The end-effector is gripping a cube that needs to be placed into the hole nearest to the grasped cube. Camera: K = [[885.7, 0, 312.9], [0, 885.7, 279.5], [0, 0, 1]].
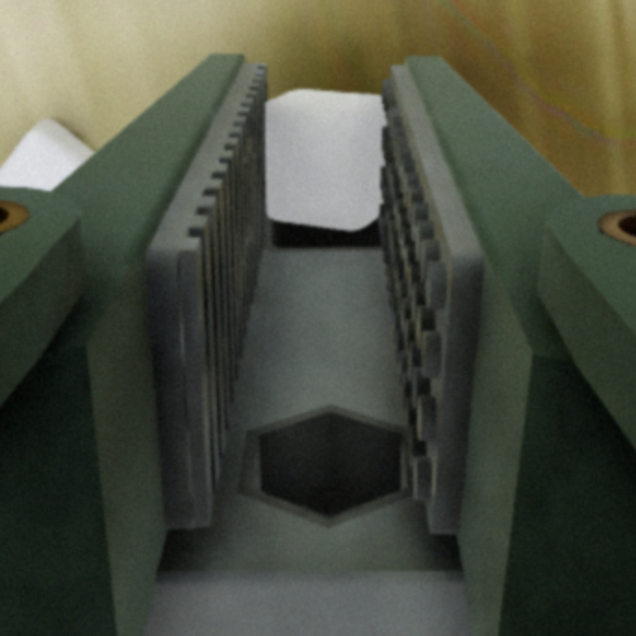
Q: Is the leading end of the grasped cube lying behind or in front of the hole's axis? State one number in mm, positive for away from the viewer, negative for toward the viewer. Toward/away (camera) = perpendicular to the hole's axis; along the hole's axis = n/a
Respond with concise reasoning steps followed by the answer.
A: Leading end at [327, 215], hole at [332, 226]
Gap along the axis ≈ 3.0 mm
Pushed straight in, it lands at [328, 235]
Its miss has a component of 8.6 px toward the viewer
Scale that way ≈ 2.66 px/mm
Offset = 8.6 / 2.66 = 3.2 mm
Final answer: -3.2
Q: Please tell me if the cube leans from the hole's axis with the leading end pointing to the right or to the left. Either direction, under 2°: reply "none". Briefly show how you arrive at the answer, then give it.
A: Leading end at [327, 215]
10 mm back along its center line: [325, 144]
If it were straight, that would be at [326, 144]
The difference has a component of 0.9 px to the left
At about 7.53 px/mm, that's 0.9 / 7.53 = 0.1 mm
Its back end leans asin(0.1 / 10) = 1° that way, so its leading end points to the right
Final answer: none
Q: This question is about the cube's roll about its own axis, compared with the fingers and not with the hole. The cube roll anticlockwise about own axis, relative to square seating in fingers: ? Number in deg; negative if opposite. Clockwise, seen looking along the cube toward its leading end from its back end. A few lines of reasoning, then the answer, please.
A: Across its leading end, its midline runs from [276, 208] to [381, 222]
Square in the fingers, that would run from [270, 216] to [385, 213]
So it's rolled about 24° clockwise
Final answer: -24
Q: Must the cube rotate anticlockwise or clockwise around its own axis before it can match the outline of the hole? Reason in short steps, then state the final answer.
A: Across its leading end, its midline runs from [276, 208] to [381, 222]
Matched to the hole, that would run from [270, 216] to [385, 213]
So it's rolled about 24° clockwise
Final answer: anticlockwise
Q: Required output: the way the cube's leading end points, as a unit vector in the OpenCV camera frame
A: [0.04, 0.91, 0.42]
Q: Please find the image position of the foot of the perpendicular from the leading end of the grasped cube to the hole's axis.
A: [332, 207]
